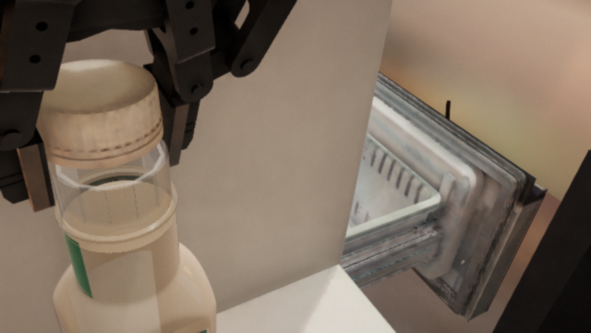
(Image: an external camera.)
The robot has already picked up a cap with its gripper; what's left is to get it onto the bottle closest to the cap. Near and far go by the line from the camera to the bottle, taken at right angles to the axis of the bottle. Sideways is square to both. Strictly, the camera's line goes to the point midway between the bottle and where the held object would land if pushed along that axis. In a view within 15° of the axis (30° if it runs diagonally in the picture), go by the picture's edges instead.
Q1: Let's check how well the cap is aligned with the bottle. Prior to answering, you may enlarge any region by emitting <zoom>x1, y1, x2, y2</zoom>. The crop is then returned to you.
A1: <zoom>40, 80, 230, 270</zoom>
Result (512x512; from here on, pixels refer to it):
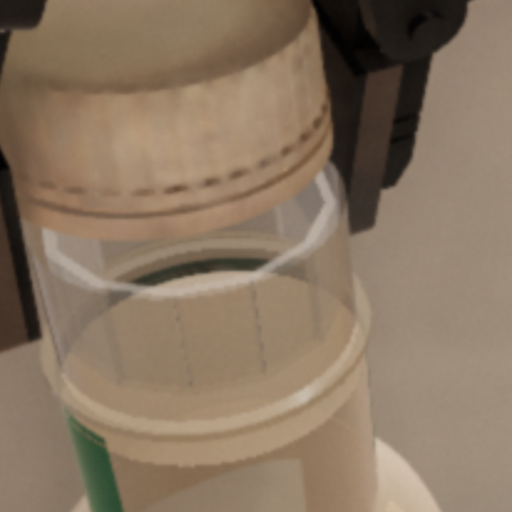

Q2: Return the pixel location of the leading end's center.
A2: [165, 147]

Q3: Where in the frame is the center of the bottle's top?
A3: [190, 206]

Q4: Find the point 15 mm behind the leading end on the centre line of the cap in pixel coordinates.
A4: [145, 41]

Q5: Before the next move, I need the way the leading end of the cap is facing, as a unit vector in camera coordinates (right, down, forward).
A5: [-0.07, 0.81, 0.58]

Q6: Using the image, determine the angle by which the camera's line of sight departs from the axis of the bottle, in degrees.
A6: 55°

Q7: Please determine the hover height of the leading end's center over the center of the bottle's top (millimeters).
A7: 6 mm

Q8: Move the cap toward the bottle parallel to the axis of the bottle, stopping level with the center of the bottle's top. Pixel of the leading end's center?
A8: [172, 188]

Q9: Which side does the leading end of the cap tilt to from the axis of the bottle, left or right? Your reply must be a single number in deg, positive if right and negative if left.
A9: 0

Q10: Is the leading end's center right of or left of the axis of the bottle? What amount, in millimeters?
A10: left, 2 mm

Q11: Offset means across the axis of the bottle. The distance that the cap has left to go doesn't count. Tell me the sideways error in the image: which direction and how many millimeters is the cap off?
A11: Left, 2 mm

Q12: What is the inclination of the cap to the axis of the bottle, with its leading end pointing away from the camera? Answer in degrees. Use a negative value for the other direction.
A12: -1

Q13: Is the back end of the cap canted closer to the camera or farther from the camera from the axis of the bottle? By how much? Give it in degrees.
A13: farther, 1°

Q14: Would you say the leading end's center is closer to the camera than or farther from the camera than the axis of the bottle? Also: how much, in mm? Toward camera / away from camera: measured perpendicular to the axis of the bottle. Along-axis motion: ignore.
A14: farther, 5 mm
